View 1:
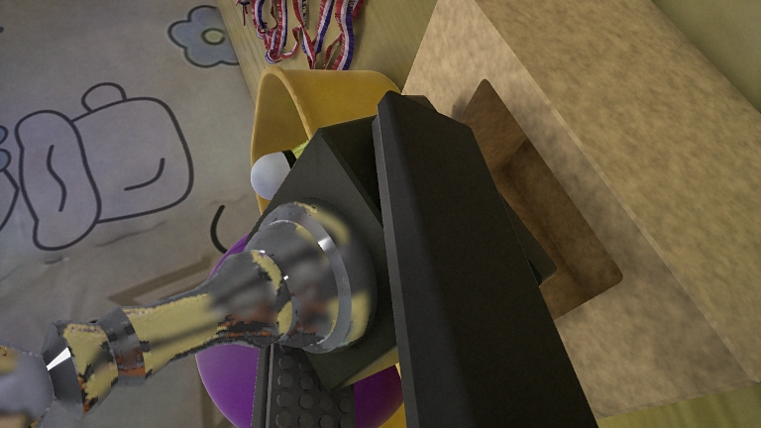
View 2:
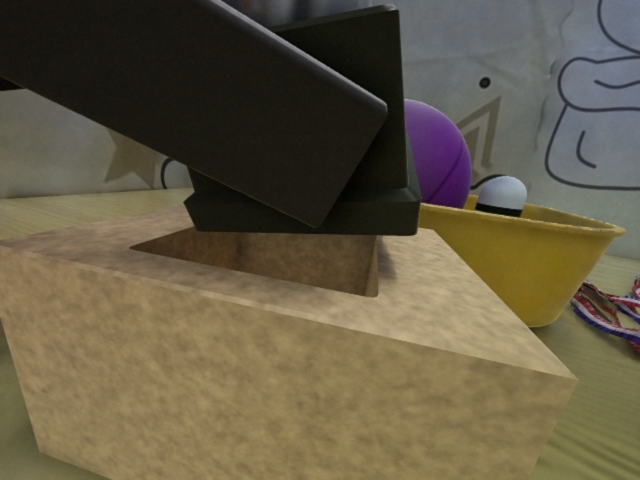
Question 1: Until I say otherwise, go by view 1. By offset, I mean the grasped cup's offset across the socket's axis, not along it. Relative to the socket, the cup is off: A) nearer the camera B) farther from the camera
B
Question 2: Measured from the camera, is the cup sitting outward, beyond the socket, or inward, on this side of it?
Outward
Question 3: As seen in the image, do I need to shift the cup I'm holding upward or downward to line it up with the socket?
downward
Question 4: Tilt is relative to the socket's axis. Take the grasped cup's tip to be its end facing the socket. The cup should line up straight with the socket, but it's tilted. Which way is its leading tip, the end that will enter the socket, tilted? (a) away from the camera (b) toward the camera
a
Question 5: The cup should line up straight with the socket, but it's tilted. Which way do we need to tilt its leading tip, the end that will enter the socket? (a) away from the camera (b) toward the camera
b
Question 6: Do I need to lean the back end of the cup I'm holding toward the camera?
No.
